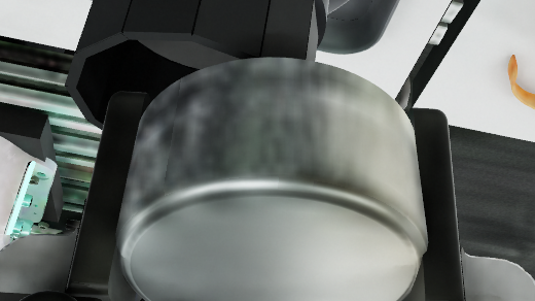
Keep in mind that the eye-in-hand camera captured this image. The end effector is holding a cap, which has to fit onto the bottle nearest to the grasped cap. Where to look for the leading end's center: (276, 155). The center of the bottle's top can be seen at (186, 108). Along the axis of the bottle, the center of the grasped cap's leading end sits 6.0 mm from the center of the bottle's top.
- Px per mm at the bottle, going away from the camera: 2.9
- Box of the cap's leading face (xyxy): [136, 55, 415, 230]
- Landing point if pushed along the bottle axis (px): (280, 127)
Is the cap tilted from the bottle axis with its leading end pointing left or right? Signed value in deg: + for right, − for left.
-4
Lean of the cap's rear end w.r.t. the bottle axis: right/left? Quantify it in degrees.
Right, 4°
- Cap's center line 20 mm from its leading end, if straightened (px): (261, 260)
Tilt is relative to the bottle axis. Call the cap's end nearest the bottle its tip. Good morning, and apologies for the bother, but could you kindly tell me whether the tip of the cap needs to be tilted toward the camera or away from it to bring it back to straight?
Toward
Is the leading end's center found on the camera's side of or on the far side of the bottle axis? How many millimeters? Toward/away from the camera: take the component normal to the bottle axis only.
Far side, 0.3 mm
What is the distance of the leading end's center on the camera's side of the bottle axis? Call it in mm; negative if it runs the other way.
-0.3
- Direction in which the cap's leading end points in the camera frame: [0.00, -0.76, 0.64]
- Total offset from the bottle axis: 17.5 mm
